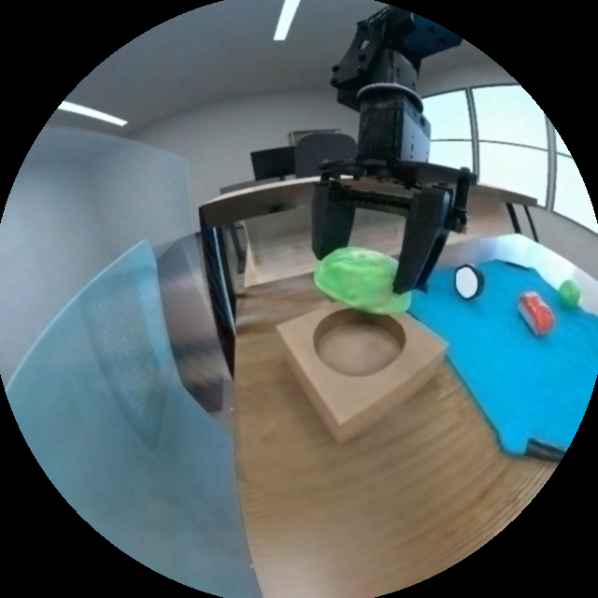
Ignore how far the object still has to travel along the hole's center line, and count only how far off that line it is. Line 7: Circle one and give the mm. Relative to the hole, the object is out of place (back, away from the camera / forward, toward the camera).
Back, away from the camera, 8.3 mm
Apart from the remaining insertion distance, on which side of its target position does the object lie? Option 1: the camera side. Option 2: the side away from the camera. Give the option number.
2
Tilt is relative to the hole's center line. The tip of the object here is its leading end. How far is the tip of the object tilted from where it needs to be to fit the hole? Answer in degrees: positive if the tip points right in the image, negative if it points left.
-16°
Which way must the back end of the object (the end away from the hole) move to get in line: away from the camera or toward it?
Toward it
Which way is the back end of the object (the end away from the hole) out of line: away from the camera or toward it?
Away from the camera
